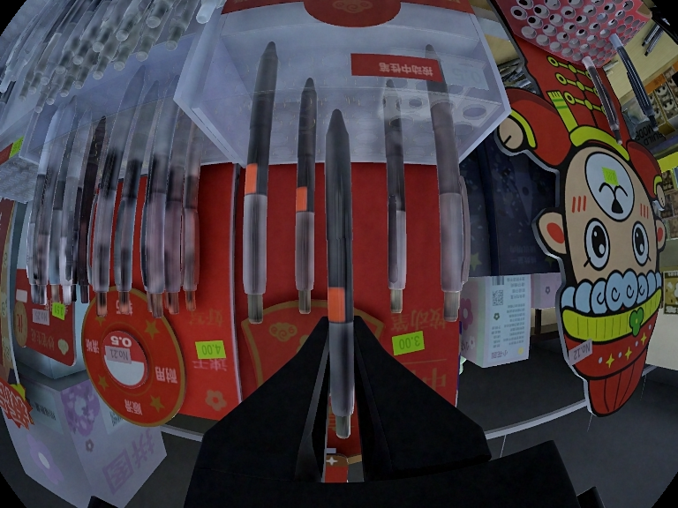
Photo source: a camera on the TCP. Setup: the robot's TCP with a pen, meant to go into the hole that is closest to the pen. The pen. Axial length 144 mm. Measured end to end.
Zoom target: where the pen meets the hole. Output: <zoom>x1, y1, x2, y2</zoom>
<zoom>300, 60, 400, 160</zoom>
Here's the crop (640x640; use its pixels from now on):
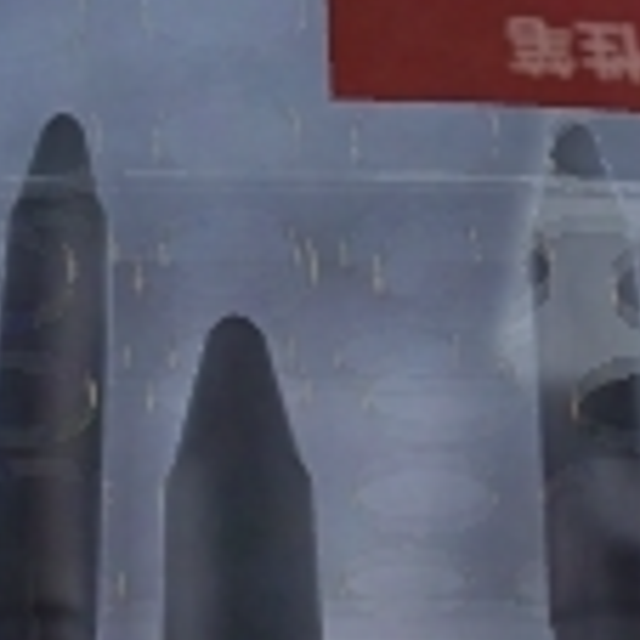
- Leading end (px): [234, 323]
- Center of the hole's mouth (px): [225, 279]
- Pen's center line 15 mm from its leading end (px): [238, 509]
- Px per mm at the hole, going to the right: 14.0
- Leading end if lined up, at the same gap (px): [225, 340]
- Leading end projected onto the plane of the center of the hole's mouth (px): [233, 261]
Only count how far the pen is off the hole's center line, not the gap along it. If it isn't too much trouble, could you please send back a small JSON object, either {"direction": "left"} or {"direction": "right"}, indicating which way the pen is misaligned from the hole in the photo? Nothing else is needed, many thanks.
{"direction": "right"}
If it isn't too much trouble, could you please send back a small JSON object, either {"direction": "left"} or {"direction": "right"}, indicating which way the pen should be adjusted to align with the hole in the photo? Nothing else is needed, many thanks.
{"direction": "left"}
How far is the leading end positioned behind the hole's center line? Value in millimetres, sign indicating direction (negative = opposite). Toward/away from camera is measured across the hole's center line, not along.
-2.2
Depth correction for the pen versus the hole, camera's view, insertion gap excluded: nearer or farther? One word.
farther
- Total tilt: 2.8 degrees
